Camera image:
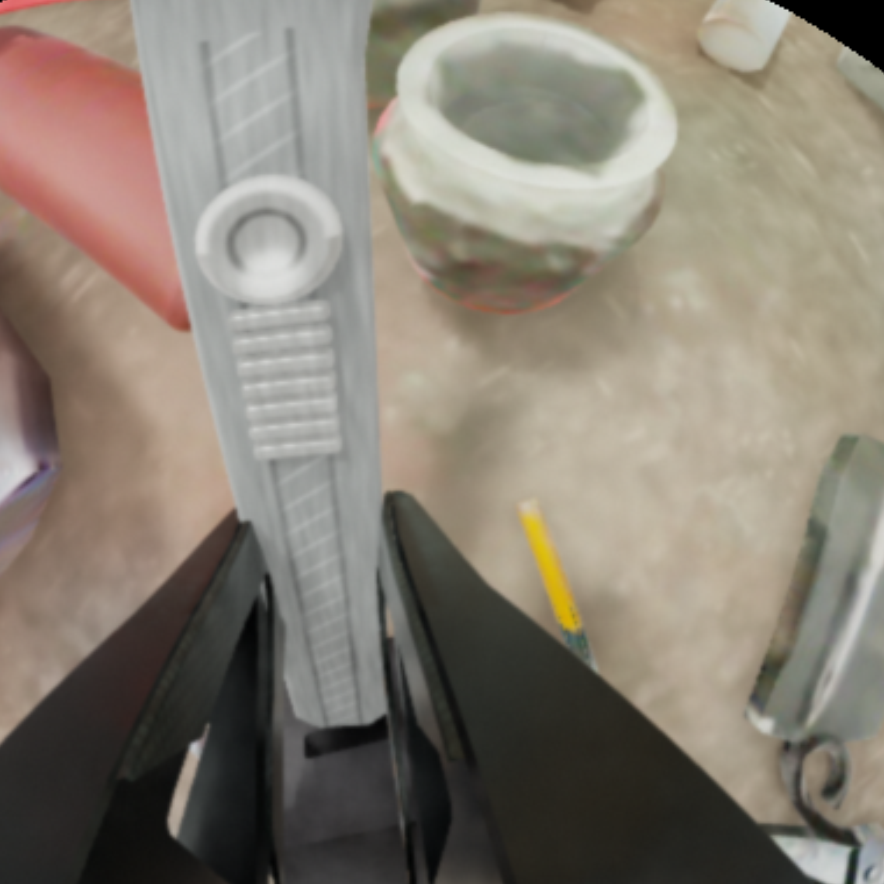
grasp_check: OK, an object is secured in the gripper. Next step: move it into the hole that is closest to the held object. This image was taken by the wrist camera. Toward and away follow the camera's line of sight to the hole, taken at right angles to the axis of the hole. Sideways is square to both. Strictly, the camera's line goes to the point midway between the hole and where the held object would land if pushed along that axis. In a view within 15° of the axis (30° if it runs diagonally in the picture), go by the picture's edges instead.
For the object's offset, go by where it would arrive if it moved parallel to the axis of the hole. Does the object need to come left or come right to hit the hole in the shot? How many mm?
Left, 1 mm
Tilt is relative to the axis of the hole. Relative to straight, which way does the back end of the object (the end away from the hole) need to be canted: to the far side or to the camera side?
Far side
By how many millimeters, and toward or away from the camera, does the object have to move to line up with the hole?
3 mm toward the camera.
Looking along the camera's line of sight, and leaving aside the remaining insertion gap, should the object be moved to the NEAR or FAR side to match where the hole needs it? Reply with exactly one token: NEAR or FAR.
NEAR
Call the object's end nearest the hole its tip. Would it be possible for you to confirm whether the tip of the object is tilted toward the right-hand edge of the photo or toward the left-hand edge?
It is tilted toward the left-hand edge.
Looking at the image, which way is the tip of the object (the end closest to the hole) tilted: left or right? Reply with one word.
left
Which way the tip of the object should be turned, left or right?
It should be turned to the right.
